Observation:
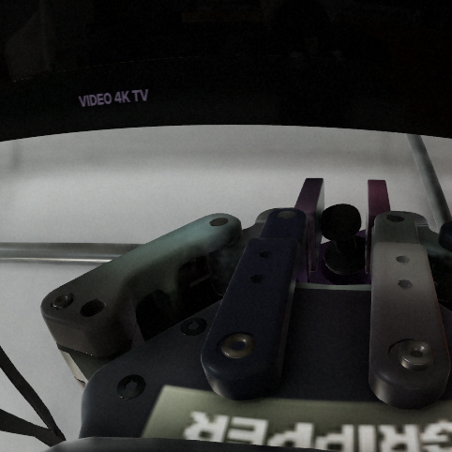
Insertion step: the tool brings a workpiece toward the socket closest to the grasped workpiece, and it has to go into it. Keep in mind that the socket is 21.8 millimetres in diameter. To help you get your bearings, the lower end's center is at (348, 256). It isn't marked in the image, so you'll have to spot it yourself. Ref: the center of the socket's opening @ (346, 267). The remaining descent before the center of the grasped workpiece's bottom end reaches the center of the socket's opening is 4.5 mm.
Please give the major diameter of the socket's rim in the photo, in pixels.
53

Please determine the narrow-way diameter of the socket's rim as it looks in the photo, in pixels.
37

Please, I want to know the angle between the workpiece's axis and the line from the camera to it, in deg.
44

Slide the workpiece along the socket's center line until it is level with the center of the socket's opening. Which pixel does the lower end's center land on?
(347, 264)

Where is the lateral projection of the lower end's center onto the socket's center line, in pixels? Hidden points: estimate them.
(348, 259)

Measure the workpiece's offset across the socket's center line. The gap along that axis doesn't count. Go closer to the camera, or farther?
Closer.

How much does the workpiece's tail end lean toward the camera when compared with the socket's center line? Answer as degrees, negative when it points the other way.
6

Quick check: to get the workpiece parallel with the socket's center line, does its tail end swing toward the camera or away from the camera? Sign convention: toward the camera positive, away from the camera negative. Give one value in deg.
-6

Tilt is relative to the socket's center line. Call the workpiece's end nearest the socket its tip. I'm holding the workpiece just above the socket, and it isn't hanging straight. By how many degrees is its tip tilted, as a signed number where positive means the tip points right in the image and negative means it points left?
16°

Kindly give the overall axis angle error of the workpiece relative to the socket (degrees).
17
